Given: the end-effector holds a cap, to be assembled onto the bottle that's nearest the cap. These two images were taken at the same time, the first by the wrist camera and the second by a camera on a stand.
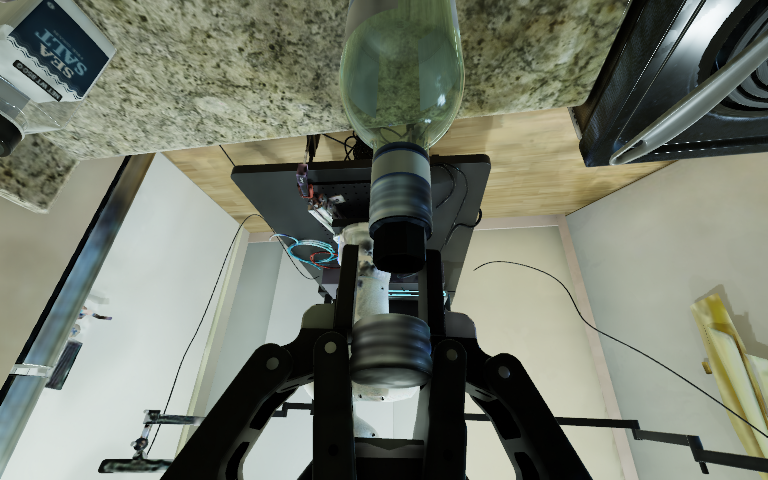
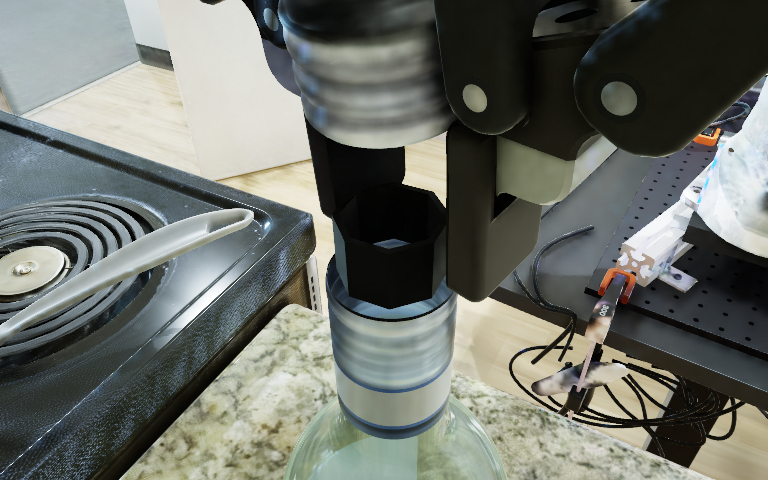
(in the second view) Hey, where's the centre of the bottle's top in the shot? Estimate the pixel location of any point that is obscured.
(391, 214)
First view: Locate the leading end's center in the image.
(390, 329)
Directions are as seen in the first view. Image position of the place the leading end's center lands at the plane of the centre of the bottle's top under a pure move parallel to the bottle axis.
(392, 260)
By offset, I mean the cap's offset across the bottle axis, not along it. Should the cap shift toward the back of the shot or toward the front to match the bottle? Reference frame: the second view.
Toward the back
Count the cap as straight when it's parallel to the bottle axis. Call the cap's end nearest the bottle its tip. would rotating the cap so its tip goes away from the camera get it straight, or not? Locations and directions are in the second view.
no
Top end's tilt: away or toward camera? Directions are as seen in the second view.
toward
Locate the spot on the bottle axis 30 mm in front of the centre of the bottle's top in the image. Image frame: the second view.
(389, 74)
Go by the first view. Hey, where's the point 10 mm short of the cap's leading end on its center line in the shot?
(390, 355)
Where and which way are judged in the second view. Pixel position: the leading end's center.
(392, 94)
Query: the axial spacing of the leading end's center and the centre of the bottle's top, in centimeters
2.87 cm
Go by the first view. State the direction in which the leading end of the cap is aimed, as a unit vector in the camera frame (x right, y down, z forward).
[0.02, -0.80, 0.61]
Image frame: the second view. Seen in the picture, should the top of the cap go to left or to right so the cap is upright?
right
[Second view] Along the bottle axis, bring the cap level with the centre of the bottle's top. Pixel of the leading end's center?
(393, 231)
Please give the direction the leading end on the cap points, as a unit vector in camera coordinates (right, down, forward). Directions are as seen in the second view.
[0.13, 0.69, 0.72]
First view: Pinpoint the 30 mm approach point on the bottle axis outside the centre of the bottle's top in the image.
(399, 334)
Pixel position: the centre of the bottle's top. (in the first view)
(400, 264)
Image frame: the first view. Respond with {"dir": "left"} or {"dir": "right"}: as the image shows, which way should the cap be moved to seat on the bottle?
{"dir": "right"}
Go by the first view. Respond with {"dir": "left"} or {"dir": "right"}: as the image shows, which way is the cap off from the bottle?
{"dir": "left"}
